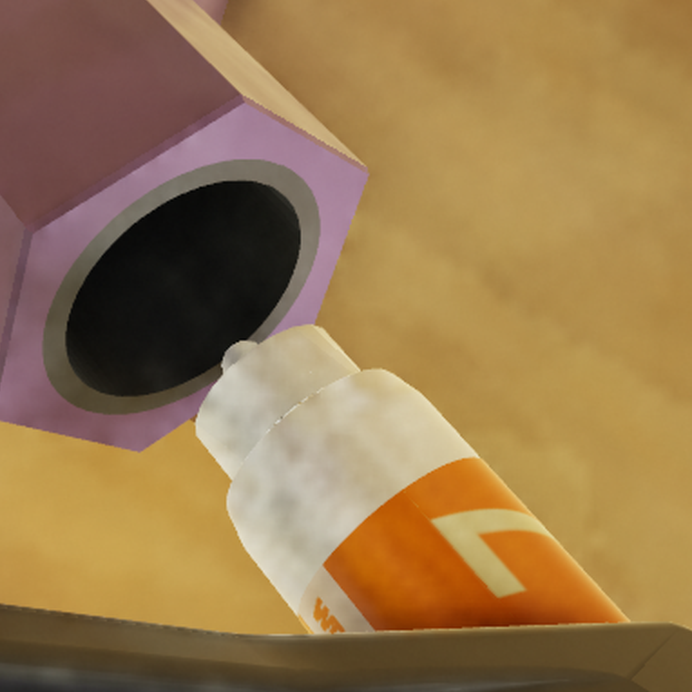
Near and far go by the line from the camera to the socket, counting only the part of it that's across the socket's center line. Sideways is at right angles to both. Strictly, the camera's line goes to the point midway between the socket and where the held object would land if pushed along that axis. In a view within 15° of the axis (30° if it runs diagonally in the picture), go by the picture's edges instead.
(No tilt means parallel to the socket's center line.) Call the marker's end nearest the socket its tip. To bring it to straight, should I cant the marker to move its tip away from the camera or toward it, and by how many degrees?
Tip away from the camera, 7°
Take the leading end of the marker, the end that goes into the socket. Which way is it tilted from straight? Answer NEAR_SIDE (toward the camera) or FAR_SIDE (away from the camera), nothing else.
NEAR_SIDE
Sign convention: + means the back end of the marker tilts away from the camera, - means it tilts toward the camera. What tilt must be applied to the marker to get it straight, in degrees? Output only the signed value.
-7
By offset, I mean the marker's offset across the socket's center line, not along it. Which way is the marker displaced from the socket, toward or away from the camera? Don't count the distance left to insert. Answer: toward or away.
away
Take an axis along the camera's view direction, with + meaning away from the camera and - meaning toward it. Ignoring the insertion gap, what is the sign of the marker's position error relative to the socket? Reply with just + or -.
+
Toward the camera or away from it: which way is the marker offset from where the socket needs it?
Away
